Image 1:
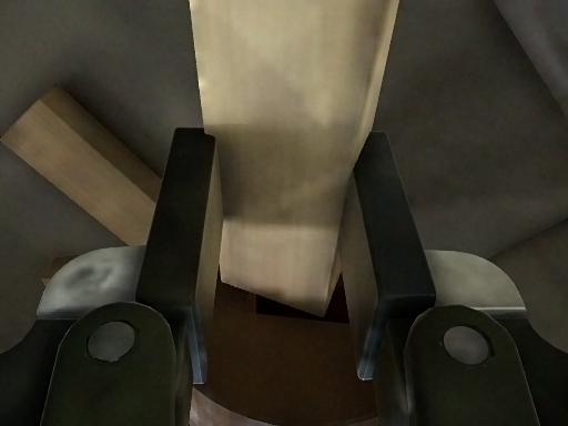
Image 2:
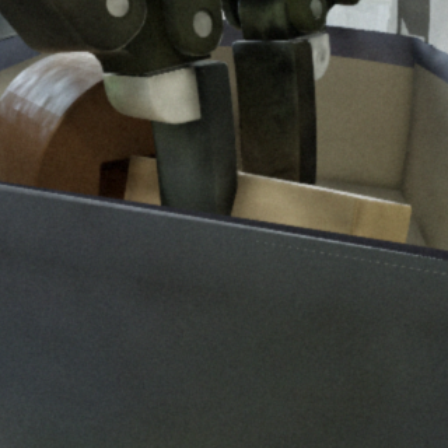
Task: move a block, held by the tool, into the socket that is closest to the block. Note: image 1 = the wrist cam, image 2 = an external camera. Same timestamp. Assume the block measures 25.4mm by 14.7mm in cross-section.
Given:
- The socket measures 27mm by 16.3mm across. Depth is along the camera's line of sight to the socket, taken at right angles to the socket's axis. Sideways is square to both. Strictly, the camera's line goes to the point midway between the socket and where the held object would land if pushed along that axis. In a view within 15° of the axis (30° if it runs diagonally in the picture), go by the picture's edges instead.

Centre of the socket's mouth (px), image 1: (304, 293)
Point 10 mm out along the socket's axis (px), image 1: (305, 262)
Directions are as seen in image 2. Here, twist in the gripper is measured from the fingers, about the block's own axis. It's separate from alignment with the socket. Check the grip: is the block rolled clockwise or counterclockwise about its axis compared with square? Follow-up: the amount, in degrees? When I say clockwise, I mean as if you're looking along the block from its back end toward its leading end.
Clockwise, 22 degrees
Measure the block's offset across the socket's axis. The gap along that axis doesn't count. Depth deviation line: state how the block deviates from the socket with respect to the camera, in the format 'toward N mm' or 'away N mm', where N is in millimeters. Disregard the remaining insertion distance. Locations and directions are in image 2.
away 4.1 mm
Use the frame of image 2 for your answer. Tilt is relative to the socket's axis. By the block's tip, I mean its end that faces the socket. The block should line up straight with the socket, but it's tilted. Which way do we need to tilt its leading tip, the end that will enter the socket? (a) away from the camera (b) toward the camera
b
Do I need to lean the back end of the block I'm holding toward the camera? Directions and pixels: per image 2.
No.
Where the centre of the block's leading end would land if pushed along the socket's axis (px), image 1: (282, 292)
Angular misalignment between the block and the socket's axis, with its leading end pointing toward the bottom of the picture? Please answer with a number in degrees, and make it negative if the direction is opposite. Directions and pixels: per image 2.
10
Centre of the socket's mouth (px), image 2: (135, 181)
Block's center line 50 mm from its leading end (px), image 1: (291, 105)
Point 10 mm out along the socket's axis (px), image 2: (154, 193)
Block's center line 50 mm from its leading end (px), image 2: (283, 215)
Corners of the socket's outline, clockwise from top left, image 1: (255, 265), (360, 276), (359, 325), (243, 311)
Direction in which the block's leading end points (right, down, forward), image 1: [-0.03, 0.64, 0.77]
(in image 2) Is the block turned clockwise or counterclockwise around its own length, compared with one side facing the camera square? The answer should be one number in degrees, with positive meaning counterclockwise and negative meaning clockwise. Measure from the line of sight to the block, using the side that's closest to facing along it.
6
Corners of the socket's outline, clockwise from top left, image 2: (100, 162), (171, 151), (166, 198), (97, 212)
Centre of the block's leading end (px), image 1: (282, 275)
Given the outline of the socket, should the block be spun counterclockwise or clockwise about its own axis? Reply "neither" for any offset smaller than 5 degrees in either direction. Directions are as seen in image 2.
Counterclockwise
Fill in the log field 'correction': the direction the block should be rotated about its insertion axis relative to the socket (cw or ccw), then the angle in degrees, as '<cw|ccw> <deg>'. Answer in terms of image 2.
ccw 13
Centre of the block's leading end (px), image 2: (160, 183)
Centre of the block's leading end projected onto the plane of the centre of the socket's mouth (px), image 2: (149, 176)
